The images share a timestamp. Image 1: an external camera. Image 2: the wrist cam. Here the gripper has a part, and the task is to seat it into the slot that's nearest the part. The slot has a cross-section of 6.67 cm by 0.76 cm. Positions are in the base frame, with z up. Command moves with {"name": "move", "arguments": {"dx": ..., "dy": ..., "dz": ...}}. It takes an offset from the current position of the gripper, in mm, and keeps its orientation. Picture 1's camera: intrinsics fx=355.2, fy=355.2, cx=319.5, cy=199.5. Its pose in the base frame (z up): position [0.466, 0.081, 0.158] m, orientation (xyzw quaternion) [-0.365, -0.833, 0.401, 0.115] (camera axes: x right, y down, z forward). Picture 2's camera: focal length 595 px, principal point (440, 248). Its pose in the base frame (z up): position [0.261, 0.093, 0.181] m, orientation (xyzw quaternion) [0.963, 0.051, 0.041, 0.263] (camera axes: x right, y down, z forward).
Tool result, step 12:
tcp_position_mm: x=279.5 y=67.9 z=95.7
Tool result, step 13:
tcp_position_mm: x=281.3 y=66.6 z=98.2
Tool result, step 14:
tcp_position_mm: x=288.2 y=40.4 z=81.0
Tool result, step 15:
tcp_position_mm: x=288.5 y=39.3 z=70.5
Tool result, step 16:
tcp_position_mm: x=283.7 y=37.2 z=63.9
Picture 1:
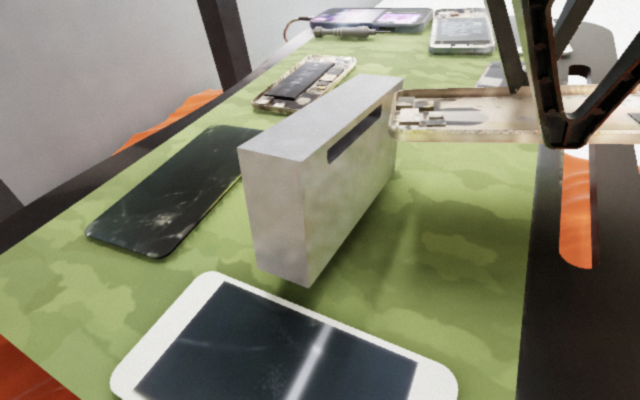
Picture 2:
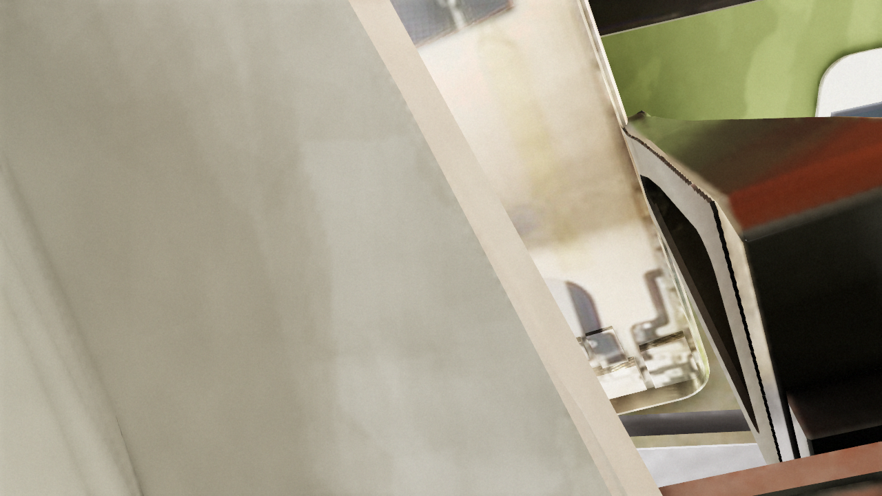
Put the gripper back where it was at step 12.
{"name": "move", "arguments": {"dx": -4.2, "dy": 30.7, "dz": 31.8}}

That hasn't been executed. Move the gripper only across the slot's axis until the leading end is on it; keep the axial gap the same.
{"name": "move", "arguments": {"dx": 26.3, "dy": 8.4, "dz": 3.1}}
